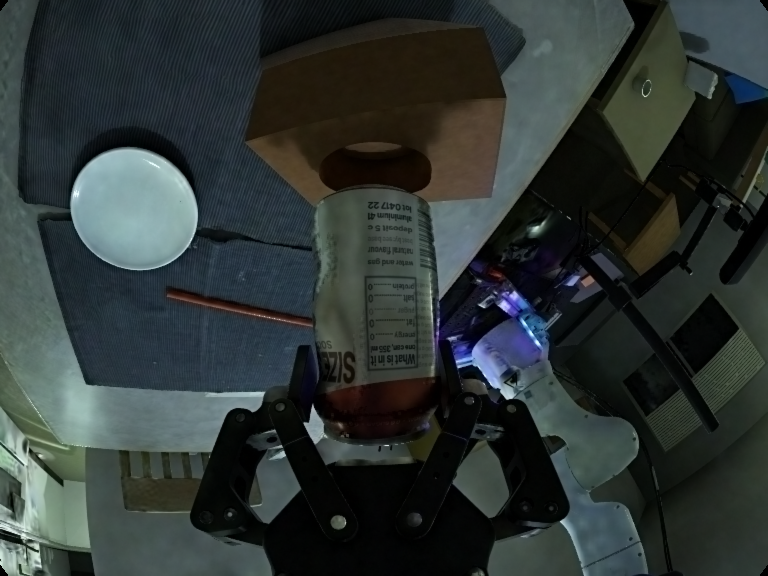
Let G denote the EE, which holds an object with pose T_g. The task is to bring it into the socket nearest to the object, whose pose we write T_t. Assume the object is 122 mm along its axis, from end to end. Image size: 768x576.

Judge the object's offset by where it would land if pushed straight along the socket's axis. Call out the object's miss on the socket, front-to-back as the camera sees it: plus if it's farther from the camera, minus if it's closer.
-7.3 mm

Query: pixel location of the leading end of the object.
(375, 204)

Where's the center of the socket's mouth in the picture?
(377, 174)

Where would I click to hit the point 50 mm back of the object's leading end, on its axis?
(376, 292)

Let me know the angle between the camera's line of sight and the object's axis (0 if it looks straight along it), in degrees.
66 degrees

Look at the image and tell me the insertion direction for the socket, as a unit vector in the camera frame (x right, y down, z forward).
[-0.02, -0.98, 0.18]

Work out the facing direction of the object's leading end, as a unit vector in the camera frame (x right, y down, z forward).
[-0.02, -0.99, 0.15]

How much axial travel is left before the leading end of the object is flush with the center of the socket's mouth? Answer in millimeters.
23.4 mm

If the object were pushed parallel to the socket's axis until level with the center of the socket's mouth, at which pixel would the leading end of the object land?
(375, 168)

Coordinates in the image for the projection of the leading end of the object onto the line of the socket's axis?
(377, 209)

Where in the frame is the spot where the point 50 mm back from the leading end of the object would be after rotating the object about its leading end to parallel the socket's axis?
(376, 292)
